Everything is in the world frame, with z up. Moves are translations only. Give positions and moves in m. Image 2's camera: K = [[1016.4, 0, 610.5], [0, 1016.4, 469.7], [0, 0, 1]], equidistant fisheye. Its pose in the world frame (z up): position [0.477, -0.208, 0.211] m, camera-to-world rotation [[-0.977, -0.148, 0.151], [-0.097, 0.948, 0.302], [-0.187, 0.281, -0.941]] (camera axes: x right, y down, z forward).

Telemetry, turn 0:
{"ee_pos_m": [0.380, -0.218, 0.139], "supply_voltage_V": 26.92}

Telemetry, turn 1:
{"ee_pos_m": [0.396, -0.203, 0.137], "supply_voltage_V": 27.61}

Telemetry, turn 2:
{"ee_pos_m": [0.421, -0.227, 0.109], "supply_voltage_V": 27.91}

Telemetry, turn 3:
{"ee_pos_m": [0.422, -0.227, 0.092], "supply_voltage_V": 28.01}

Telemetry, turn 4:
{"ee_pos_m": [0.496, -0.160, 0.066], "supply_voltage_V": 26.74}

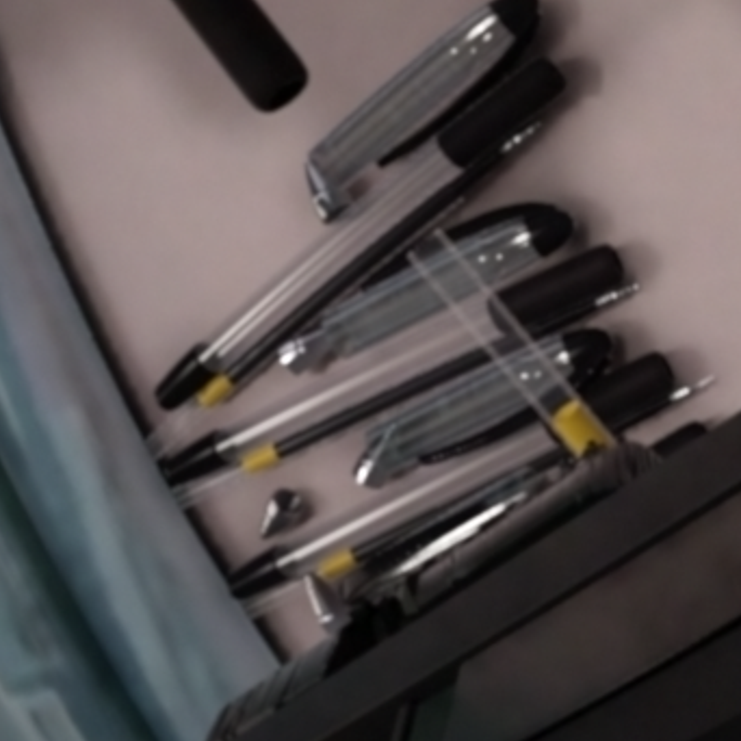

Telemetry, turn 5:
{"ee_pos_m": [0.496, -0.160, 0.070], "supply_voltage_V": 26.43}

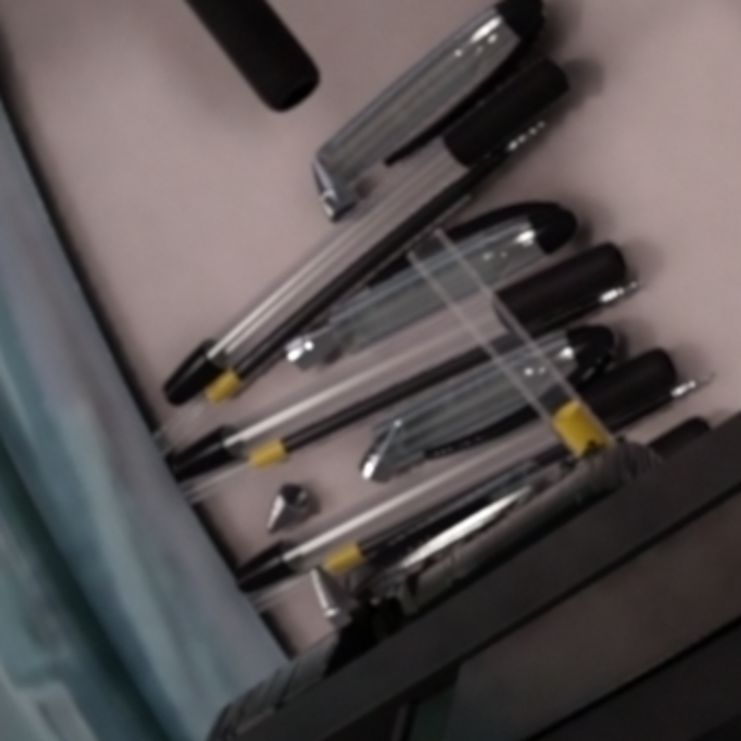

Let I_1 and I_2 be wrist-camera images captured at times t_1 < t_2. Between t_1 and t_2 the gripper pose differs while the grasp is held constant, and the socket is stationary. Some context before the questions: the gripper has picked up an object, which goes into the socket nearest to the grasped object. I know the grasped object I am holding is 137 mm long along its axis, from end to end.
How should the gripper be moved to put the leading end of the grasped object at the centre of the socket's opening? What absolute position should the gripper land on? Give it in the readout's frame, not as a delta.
[0.517, -0.180, 0.068]

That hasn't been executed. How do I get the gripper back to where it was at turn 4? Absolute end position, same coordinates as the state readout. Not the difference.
[0.496, -0.160, 0.066]

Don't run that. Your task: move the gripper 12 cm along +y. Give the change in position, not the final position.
[0.000, 0.120, 0.000]

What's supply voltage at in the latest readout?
26.43 V
